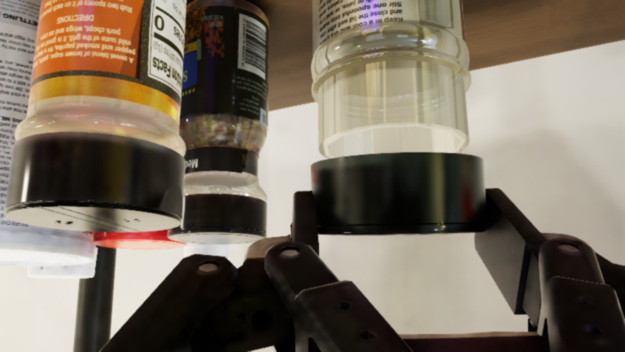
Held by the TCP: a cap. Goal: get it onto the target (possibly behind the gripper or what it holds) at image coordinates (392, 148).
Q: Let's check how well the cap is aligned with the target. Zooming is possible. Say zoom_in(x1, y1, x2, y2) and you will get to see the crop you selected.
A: zoom_in(250, 50, 520, 320)
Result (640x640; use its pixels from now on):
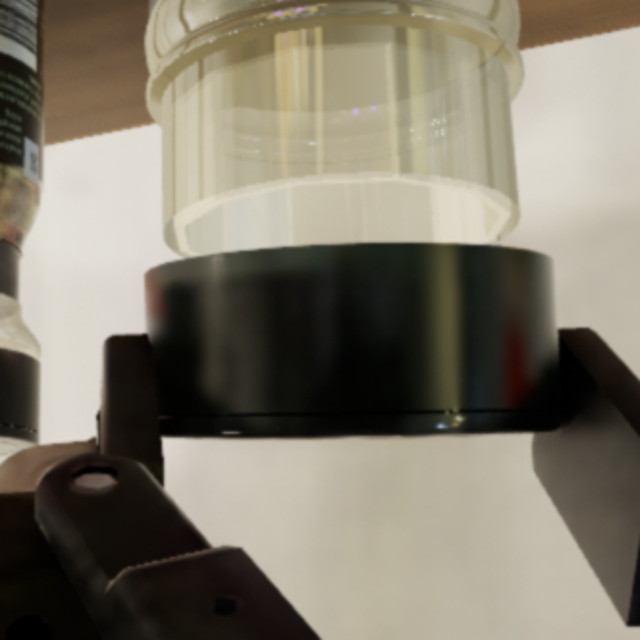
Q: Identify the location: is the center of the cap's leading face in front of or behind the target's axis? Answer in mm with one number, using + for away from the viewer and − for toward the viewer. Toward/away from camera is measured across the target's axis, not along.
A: -9.7
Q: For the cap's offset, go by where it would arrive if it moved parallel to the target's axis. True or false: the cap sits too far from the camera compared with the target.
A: False
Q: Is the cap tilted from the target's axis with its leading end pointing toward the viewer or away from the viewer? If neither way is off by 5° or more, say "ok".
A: toward
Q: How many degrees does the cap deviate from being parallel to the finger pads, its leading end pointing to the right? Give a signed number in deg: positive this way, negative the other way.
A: 0
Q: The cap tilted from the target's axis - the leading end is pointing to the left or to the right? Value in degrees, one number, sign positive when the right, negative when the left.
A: +1
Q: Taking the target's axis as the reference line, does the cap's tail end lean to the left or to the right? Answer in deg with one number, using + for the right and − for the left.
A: -1
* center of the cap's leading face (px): (344, 269)
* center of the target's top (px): (338, 233)
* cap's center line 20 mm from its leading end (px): (348, 418)
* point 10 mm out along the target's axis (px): (341, 300)
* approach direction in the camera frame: [-0.01, -0.97, 0.24]
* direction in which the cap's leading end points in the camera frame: [-0.02, -1.00, 0.09]
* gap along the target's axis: 8.1 mm
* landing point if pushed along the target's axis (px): (341, 212)
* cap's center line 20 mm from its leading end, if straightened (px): (351, 416)
